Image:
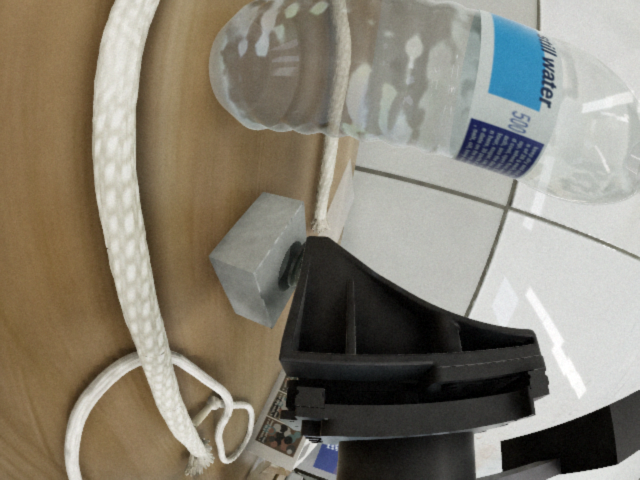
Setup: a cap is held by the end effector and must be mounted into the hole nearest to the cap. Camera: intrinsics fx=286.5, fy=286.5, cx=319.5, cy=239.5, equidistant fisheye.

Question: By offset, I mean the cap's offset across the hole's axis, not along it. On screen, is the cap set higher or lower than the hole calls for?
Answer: higher
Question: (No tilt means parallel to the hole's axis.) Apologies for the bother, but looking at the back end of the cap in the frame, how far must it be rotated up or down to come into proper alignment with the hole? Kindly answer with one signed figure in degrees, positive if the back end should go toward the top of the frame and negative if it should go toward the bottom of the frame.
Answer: +7°
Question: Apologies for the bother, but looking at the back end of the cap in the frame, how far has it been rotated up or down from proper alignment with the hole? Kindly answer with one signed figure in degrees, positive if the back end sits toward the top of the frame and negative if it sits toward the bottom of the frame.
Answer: -7°
